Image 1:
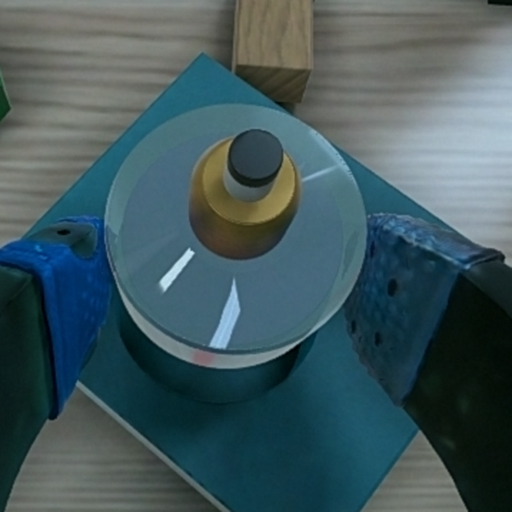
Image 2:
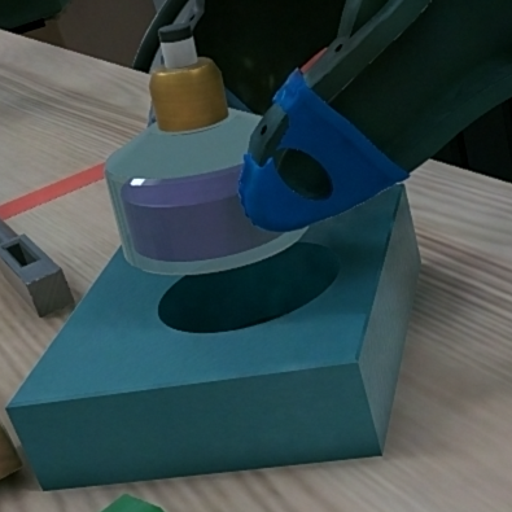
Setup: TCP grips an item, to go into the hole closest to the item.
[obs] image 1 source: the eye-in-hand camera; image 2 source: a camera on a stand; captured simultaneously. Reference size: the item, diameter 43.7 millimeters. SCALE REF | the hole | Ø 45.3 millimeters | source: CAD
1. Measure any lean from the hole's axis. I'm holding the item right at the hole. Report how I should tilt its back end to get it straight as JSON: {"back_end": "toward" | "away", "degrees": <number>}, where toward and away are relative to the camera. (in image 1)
{"back_end": "away", "degrees": 6}

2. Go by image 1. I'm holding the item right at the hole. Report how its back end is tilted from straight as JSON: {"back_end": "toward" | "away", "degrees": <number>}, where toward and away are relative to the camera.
{"back_end": "toward", "degrees": 6}

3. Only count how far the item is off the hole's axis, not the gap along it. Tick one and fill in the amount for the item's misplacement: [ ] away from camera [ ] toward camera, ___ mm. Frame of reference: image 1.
Away from camera, 3.8 mm
